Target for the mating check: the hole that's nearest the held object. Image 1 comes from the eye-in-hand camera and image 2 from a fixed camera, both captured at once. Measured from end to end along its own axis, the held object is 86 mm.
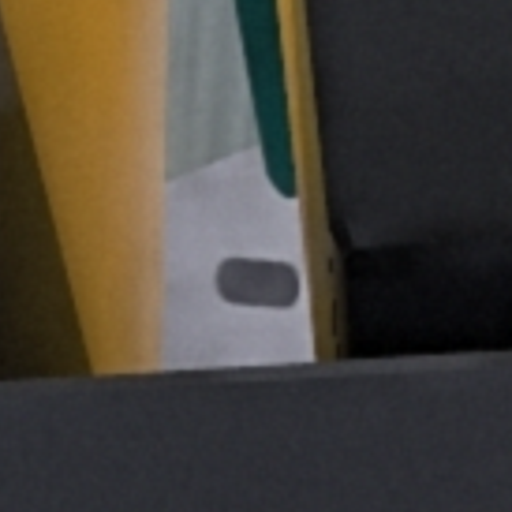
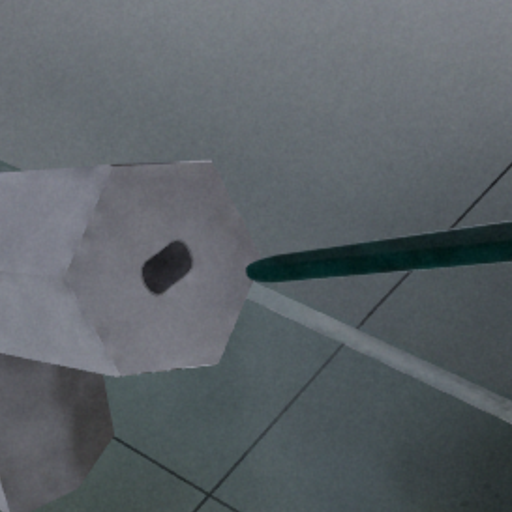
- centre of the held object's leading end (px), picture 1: [291, 189]
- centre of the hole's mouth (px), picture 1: [259, 283]
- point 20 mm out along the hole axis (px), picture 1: [307, 153]
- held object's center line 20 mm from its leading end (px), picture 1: [272, 36]
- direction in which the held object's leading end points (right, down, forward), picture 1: [0.07, 0.69, 0.72]
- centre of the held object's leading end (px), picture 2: [251, 271]
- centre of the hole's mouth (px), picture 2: [167, 267]
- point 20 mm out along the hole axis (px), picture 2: [285, 274]
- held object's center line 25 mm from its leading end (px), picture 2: [481, 243]
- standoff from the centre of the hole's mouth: 14.6 mm
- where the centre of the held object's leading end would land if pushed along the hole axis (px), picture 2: [168, 266]
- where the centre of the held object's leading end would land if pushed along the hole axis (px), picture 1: [257, 282]

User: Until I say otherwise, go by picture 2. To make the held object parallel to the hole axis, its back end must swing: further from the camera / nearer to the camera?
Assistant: nearer

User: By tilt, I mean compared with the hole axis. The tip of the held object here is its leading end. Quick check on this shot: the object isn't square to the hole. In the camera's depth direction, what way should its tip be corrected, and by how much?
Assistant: Away from the camera, 13.0°

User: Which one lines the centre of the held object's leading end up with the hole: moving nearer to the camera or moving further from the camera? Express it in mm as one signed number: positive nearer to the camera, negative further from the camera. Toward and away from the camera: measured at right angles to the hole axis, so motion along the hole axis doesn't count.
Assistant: +0.2

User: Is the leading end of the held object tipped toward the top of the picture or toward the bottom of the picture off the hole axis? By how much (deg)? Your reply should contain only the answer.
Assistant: down, 8.4°

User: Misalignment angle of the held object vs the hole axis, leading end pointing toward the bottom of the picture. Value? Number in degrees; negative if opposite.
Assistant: +8.4

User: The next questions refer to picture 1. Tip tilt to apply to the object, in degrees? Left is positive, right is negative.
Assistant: +14.9°

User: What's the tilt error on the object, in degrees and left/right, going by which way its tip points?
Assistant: 14.9° right

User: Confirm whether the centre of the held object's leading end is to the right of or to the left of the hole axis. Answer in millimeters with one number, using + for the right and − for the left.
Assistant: -0.2
